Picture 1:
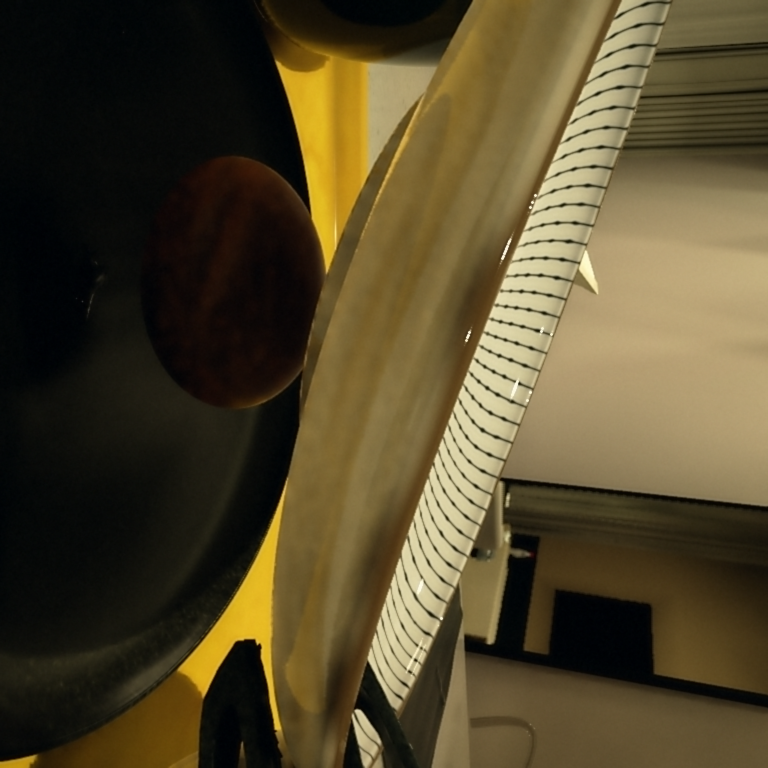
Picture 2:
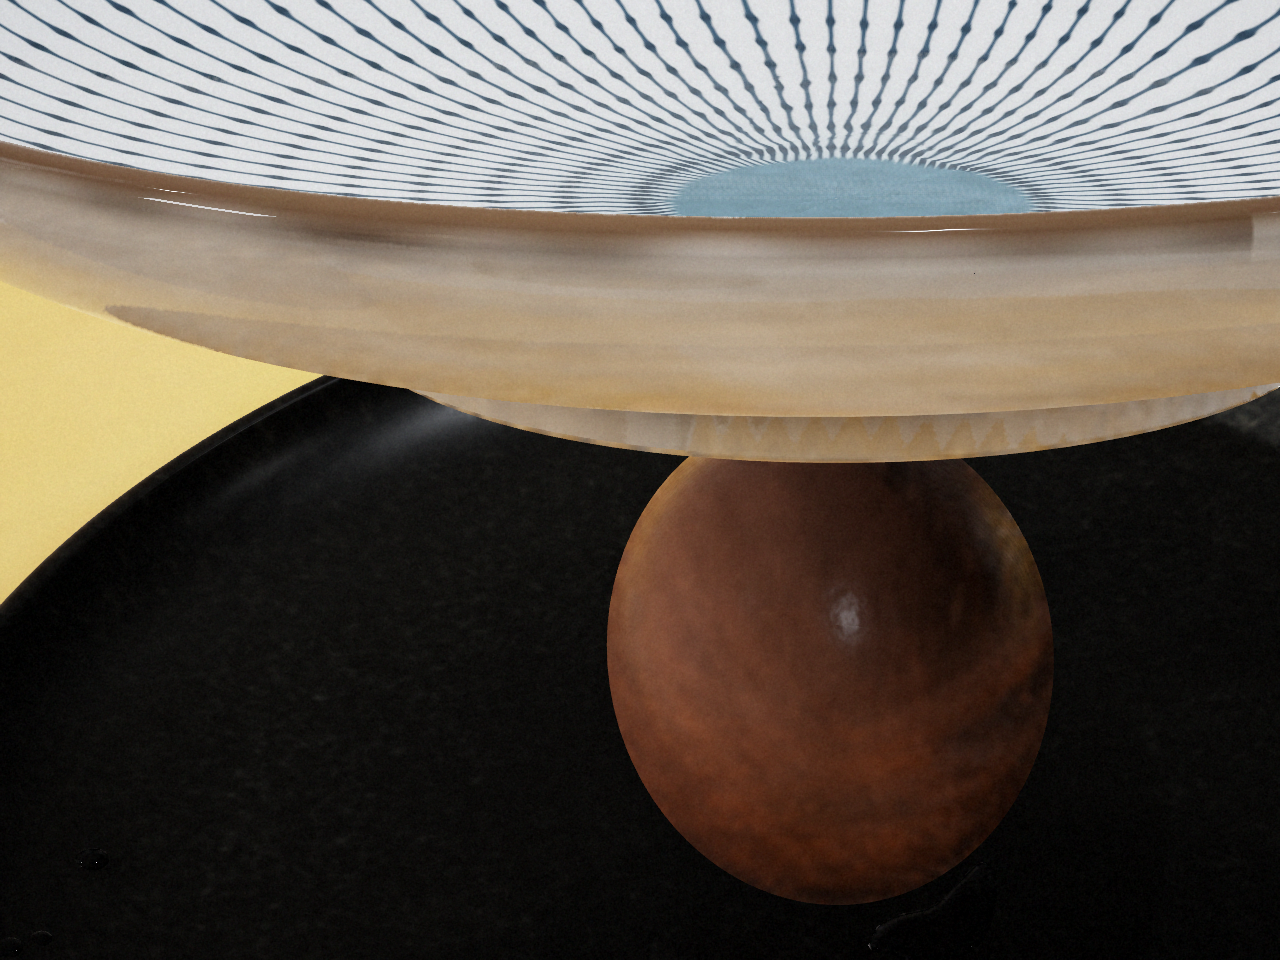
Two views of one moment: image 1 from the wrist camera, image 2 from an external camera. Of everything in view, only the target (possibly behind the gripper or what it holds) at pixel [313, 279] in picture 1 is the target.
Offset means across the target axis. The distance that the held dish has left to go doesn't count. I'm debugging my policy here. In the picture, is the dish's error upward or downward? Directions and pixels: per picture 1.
Downward
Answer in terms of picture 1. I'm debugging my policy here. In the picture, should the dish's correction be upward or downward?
Upward
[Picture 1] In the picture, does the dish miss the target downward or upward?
It misses downward in the picture.
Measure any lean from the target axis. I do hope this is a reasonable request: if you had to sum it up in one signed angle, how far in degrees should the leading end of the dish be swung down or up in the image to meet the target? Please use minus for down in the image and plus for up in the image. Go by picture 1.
-17°
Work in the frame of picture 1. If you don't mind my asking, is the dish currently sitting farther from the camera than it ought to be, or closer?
closer
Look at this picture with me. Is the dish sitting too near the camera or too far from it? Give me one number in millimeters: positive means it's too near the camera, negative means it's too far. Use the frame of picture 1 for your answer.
+2 mm
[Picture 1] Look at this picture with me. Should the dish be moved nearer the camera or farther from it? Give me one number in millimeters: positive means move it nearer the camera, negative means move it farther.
-2 mm
